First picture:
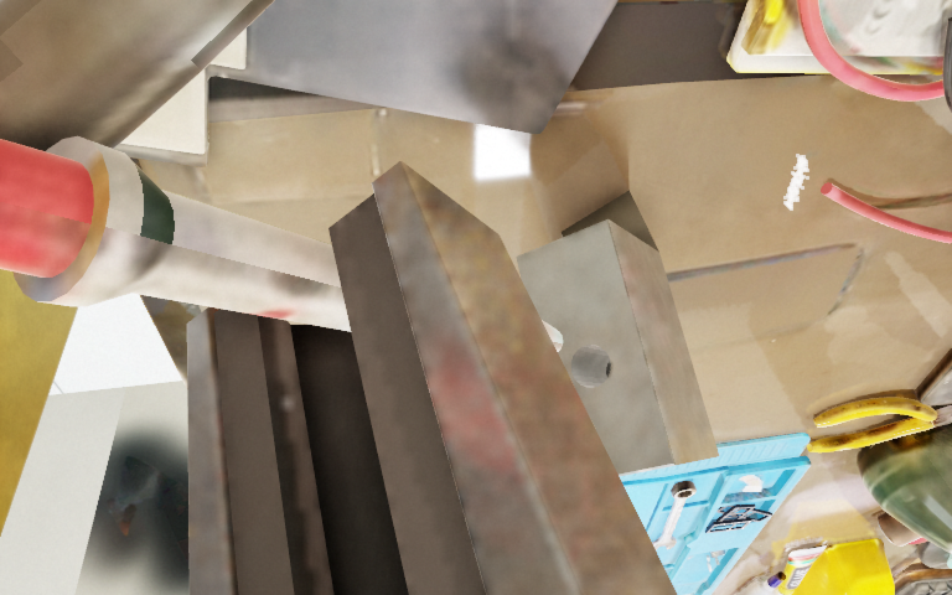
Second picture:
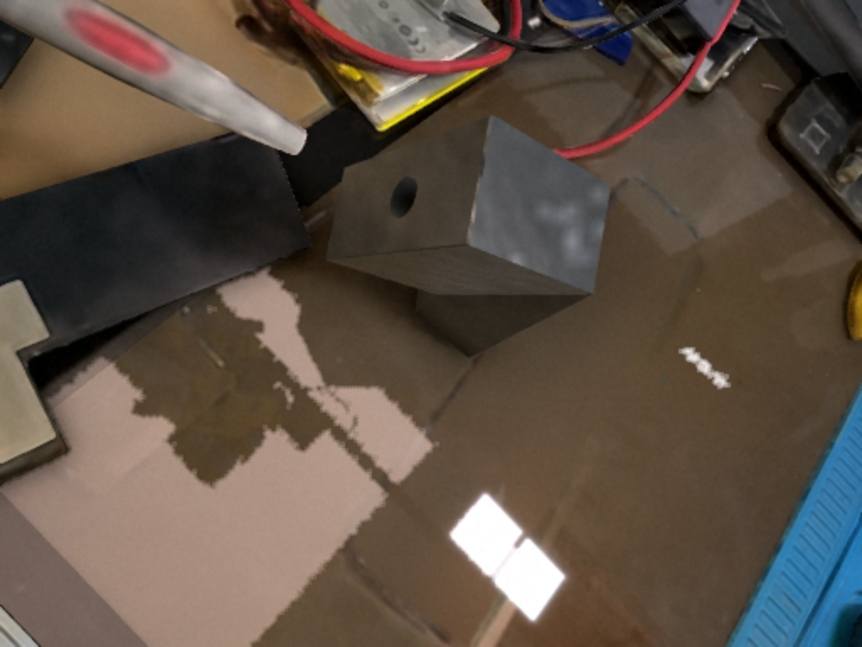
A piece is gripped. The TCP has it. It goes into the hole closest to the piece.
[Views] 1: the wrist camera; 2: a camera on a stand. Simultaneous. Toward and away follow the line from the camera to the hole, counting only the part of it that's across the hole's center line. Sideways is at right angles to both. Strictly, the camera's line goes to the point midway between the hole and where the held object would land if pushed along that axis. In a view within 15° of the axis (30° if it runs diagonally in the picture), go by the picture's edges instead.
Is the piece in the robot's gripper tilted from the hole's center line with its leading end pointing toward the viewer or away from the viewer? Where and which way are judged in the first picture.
Away
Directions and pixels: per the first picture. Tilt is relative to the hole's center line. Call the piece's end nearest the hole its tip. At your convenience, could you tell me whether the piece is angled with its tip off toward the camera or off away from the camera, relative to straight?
Away
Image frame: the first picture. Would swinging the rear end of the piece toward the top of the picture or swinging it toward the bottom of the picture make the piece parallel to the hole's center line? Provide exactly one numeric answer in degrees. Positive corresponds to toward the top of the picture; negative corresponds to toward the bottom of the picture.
-1
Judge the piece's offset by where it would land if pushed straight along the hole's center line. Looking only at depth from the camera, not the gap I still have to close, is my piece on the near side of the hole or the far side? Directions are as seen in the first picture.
It's on the near side.
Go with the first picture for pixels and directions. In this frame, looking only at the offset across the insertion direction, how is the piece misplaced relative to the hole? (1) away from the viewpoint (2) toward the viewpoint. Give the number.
2
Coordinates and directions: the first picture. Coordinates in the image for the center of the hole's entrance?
(590, 366)
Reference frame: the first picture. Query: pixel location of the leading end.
(550, 341)
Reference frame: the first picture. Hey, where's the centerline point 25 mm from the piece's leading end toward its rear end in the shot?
(499, 328)
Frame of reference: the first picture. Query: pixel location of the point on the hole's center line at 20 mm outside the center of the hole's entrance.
(555, 360)
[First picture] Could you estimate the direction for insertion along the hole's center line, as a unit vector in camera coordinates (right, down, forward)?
[0.55, 0.15, 0.82]
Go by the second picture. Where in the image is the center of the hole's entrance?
(403, 197)
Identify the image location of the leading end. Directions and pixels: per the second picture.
(299, 142)
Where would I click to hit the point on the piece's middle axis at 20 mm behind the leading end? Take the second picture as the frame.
(212, 96)
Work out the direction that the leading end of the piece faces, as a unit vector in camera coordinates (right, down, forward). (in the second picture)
[0.74, 0.28, 0.61]
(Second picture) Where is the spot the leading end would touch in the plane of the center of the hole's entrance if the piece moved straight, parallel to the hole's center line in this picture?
(399, 186)
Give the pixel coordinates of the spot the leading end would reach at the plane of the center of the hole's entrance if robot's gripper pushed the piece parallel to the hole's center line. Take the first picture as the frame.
(599, 351)
